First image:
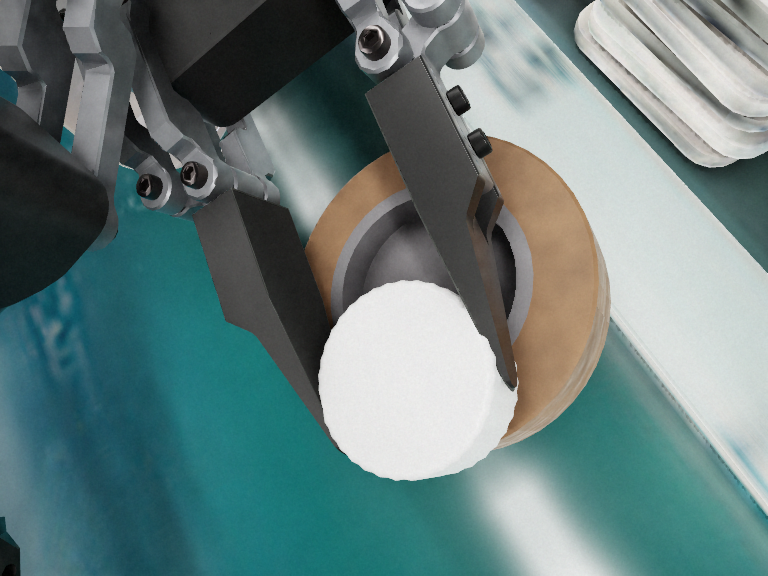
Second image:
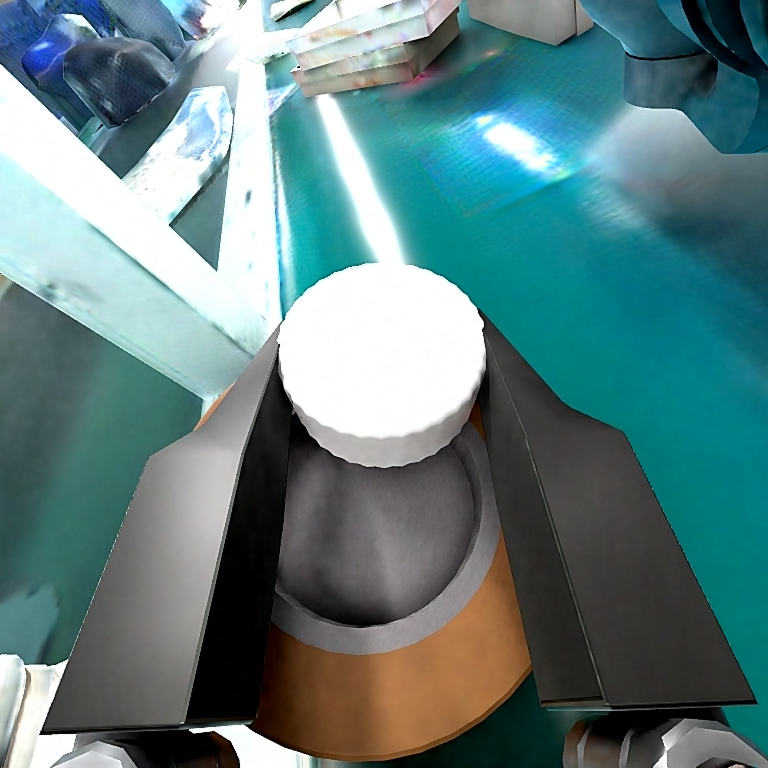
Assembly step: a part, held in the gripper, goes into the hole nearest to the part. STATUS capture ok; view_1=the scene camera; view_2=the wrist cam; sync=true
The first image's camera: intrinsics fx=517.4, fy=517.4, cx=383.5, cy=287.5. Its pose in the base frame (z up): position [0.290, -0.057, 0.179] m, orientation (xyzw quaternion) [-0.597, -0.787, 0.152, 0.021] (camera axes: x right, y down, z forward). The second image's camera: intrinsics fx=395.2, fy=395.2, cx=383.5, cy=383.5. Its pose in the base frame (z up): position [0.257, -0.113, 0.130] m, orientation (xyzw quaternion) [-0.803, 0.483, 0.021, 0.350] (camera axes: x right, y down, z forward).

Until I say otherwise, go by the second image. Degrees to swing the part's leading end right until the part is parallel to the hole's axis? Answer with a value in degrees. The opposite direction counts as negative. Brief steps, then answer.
Leading end at (384, 380)
10 mm back along its center line: (382, 353)
If it were straight, that would be at (382, 352)
The difference has a component of 0.1 px left
At about 5.49 px/mm, that's 0.1 / 5.49 = 0.0 mm
Its back end leans asin(0.0 / 10) = 0° that way
Final answer: 0
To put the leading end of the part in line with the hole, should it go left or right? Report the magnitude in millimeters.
7.0 mm left
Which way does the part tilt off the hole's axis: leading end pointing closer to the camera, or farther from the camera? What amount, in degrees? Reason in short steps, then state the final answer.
Leading end at (384, 380)
10 mm back along its center line: (382, 353)
If it were straight, that would be at (382, 352)
The difference has a component of 0.4 px closer to the camera
At about 4.56 px/mm, that's 0.4 / 4.56 = 0.1 mm
Its back end leans asin(0.1 / 10) = 1° that way, so its leading end points farther from the camera
Final answer: 1° farther
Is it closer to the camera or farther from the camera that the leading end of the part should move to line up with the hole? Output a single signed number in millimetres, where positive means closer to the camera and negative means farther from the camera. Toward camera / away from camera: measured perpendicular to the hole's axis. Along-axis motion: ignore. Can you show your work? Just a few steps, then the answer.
The second image: leading end at (384, 380), hole at (363, 490)
The first image: leading end at (430, 381), hole at (421, 284)
Let g be the gap along the axis, d the offset away from the second image's camera, and s the offset to the right in the second image
s ≈ 7.0 mm
In the second image it looks 19.3 mm out along the axis: 0.27 g + 0.95 d - 0.17 s = 19.3
In the first image it looks -11.3 mm out along the axis: 0.48 g - 0.75 d + 0.45 s = -11.3
Solving: g = 2.5 mm, d = 20.9 mm
Final answer: 20.9
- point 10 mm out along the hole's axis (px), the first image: (401, 273)
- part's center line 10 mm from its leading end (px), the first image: (408, 377)
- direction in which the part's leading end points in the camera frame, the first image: [0.49, 0.23, 0.84]
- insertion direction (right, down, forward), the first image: [0.49, 0.23, 0.84]
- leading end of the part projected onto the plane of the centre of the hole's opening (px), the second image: (384, 386)
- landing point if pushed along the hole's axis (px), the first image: (435, 382)
